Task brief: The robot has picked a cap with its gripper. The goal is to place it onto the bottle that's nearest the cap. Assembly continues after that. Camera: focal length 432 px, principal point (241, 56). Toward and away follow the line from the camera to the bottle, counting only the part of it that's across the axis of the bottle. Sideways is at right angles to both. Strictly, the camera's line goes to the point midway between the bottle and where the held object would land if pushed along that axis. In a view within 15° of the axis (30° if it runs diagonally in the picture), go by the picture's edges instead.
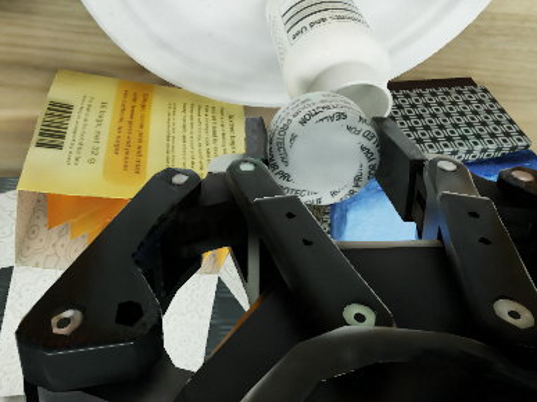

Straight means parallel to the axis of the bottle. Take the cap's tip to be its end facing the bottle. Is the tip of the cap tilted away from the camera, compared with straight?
Yes

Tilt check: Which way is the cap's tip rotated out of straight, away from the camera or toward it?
The tip is rotated 20° away from the camera.
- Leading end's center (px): (317, 135)
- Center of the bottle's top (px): (353, 111)
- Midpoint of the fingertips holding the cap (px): (314, 137)
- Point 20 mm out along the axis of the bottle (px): (370, 150)
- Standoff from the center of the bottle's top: 6.6 mm
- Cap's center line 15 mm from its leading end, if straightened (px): (328, 167)
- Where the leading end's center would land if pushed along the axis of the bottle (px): (313, 123)
